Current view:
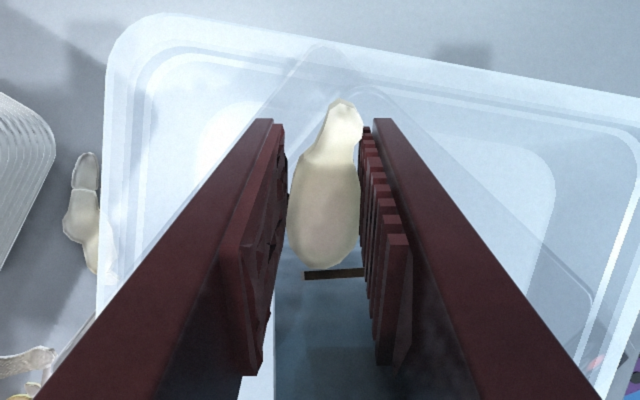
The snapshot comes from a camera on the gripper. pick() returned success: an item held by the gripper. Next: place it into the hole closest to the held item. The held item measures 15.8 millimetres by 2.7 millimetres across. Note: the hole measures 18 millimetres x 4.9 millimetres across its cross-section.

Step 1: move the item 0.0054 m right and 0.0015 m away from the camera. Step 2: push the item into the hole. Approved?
Not yet. Tilt the item's back end 8° left and 10° away from the camera, pivoting on its leading end. Then make that move, and push it straight in.
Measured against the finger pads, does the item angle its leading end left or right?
left
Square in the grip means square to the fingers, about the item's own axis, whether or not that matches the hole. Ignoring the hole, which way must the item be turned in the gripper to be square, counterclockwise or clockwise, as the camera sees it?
It must be turned clockwise in the gripper.
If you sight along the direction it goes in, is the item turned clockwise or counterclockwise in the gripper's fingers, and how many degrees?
Counterclockwise, 10 degrees
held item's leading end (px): (319, 265)
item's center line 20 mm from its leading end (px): (331, 178)
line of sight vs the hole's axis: 66°
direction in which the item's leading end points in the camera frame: [-0.12, 0.92, 0.38]
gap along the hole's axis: 0.0023 m
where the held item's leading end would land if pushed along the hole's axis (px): (319, 275)
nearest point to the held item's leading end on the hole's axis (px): (344, 263)
